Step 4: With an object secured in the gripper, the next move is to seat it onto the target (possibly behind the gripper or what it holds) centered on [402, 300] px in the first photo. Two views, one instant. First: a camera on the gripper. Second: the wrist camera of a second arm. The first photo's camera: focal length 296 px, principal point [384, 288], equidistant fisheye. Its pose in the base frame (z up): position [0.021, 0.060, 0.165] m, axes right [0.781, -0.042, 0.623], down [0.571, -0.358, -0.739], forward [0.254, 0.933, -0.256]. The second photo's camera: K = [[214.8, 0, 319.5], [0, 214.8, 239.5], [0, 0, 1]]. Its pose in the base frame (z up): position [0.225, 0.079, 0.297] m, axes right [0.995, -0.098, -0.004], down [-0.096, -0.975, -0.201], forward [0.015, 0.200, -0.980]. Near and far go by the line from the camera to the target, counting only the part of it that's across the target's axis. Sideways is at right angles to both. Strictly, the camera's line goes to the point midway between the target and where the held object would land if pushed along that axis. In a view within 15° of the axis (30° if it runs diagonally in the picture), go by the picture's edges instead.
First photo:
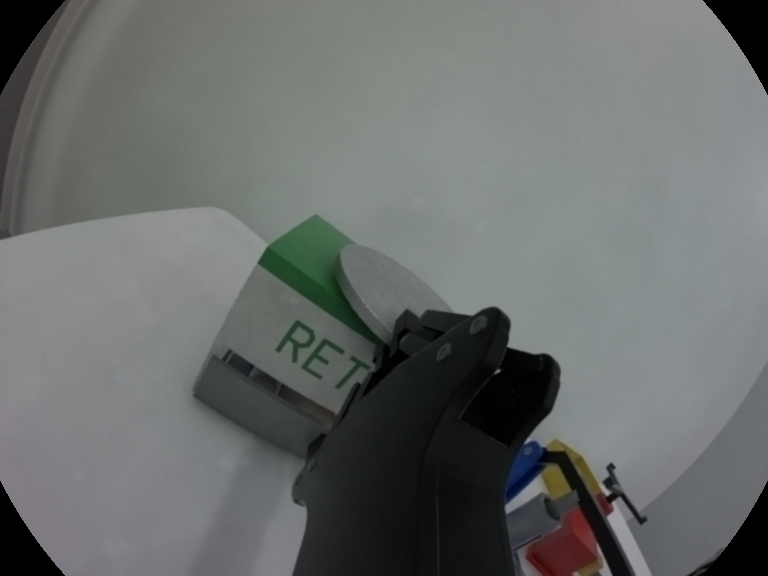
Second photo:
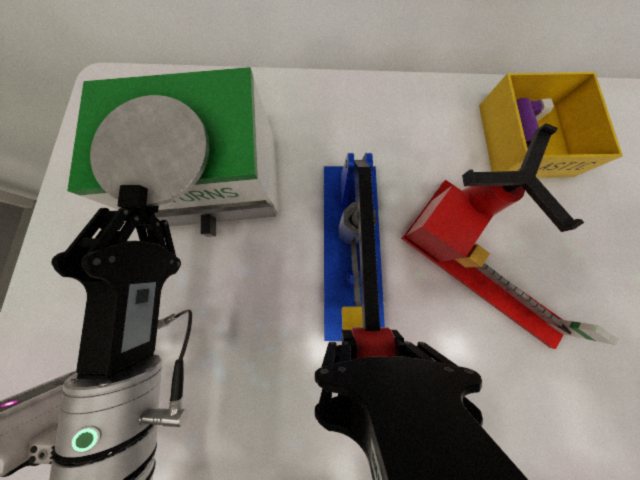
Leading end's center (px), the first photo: [410, 310]
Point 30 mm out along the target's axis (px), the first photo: [431, 267]
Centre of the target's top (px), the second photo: [164, 124]
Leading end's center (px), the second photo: [153, 151]
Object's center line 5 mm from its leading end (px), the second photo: [148, 148]
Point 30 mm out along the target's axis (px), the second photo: [139, 99]
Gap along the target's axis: 0.68 cm
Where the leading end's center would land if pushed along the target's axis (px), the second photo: [158, 155]
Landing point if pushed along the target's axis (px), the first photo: [403, 319]

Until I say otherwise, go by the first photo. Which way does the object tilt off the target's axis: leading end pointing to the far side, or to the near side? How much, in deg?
Far side, 4.3°

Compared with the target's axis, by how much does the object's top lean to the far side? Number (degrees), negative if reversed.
-4.3

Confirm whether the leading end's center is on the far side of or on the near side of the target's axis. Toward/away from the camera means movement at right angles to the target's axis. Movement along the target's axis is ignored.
Near side

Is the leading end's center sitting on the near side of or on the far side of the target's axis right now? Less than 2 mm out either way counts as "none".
Near side
